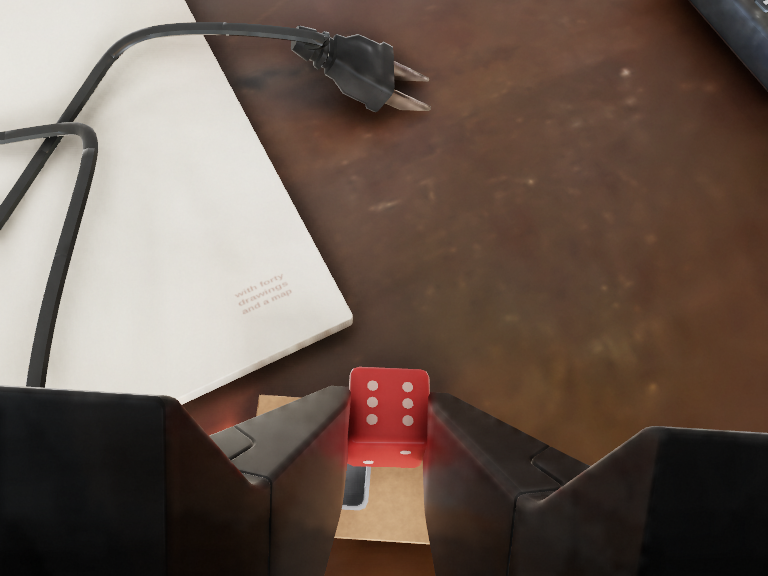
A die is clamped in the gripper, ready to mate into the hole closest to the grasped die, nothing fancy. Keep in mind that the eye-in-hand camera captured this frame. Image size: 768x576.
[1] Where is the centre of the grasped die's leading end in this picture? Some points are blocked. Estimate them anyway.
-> [384, 431]
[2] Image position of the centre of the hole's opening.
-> [330, 464]
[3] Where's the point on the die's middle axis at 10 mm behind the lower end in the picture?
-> [388, 411]
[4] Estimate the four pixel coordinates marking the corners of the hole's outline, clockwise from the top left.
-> [297, 424], [369, 429], [364, 507], [288, 501]
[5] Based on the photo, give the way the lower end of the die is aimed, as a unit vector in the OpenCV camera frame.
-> [-0.07, 0.55, 0.83]
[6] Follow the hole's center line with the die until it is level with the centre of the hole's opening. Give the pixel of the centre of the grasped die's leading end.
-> [377, 448]
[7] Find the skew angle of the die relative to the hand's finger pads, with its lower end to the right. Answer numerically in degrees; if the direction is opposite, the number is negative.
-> -2
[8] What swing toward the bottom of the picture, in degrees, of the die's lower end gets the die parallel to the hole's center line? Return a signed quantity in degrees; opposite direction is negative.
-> -11
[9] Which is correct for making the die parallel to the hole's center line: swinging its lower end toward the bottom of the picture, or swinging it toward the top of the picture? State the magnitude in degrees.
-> 11 deg up
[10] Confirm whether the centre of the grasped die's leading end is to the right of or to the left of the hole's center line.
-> right
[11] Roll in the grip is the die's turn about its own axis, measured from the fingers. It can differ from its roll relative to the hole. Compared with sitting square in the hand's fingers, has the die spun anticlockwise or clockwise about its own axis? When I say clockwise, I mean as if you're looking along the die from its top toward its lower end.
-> anticlockwise
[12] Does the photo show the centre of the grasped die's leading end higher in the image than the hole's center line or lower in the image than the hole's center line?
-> higher
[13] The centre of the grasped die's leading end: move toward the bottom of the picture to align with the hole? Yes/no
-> yes
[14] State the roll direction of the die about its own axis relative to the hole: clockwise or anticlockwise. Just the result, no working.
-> anticlockwise
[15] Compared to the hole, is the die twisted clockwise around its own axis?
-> no
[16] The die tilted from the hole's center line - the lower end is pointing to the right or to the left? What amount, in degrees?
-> 1 deg left
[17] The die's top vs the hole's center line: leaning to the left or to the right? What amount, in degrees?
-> 1 deg right
